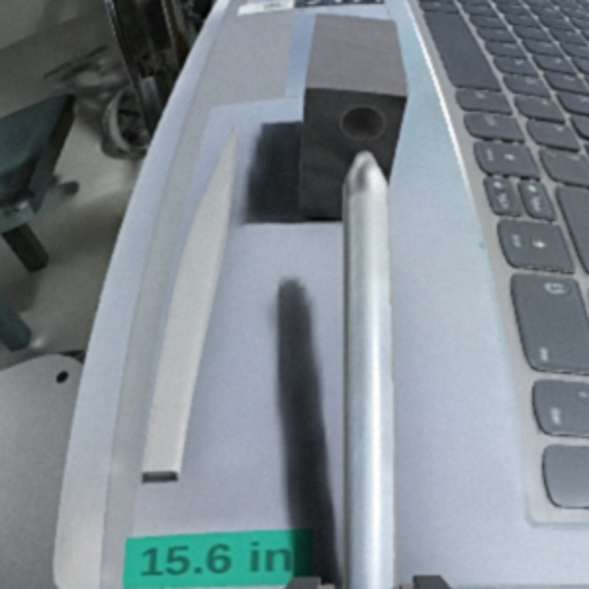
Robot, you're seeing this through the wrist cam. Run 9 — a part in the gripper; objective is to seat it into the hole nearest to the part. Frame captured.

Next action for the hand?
Swing the part's tail end 13° toward the camera, pivoting on its leading end. Shift the part 5 mm away from the camera. Then slide it straight in.

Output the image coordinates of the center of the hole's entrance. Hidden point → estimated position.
(363, 123)

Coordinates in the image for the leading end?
(364, 152)

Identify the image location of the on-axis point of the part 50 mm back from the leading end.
(368, 395)

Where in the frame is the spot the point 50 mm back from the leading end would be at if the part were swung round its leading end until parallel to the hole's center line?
(366, 359)

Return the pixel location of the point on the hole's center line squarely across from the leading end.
(364, 171)

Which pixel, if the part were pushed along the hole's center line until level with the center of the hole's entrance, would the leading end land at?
(363, 106)
